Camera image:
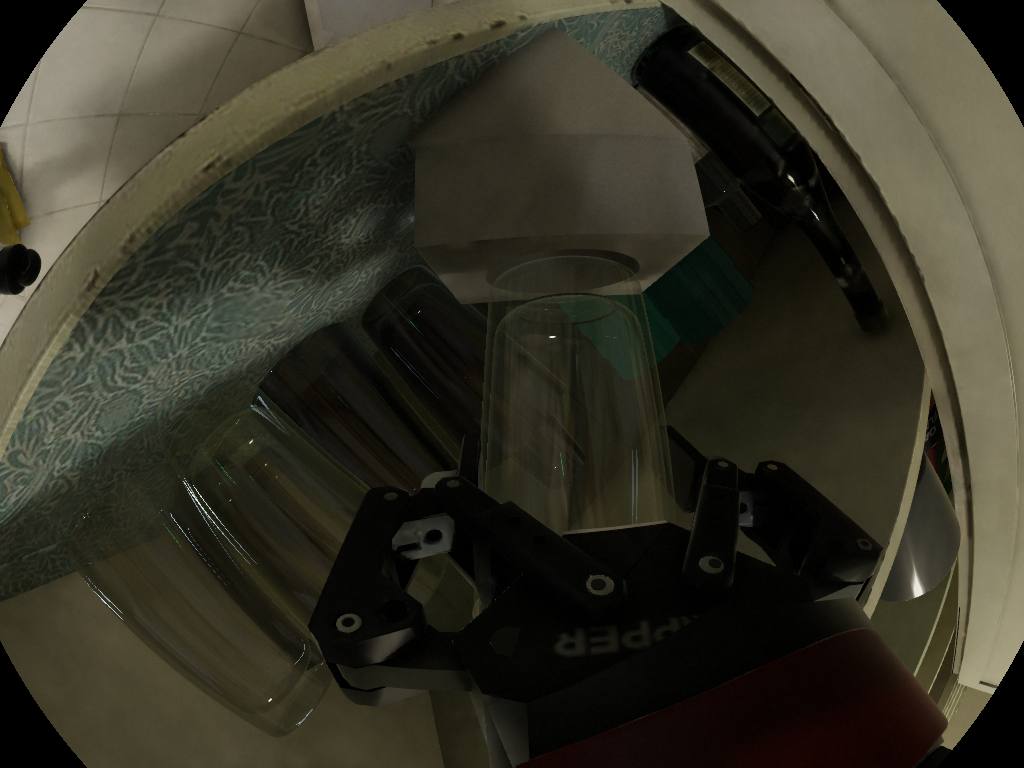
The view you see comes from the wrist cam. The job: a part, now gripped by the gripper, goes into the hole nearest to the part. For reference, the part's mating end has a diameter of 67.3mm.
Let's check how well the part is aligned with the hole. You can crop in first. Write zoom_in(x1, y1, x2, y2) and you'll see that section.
zoom_in(320, 170, 720, 570)
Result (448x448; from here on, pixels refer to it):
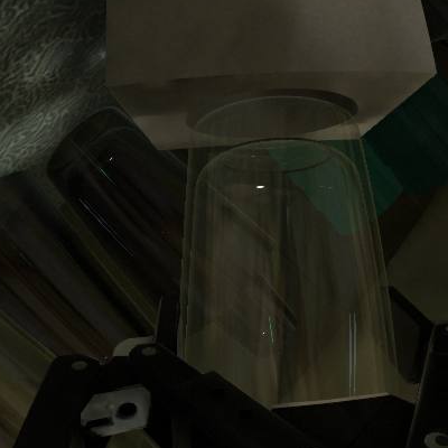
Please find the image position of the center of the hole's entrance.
[272, 117]
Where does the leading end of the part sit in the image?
[273, 127]
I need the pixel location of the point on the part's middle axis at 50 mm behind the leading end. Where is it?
[282, 258]
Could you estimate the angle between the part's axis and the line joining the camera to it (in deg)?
69 deg
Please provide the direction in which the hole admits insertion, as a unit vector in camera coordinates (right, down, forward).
[-0.06, -1.00, 0.01]
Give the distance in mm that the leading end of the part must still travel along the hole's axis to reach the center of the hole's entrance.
5 mm
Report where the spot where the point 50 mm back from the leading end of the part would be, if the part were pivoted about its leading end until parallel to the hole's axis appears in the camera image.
[283, 259]
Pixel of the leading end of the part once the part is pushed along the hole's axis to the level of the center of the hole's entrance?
[272, 114]
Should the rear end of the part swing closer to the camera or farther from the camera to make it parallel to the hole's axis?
farther
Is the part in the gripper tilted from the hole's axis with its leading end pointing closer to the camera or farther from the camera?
farther
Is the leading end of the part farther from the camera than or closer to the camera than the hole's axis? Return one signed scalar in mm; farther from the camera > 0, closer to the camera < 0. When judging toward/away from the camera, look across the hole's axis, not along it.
-5
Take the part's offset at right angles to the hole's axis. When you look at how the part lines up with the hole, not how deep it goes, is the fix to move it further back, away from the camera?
Yes
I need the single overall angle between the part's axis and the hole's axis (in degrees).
7 deg
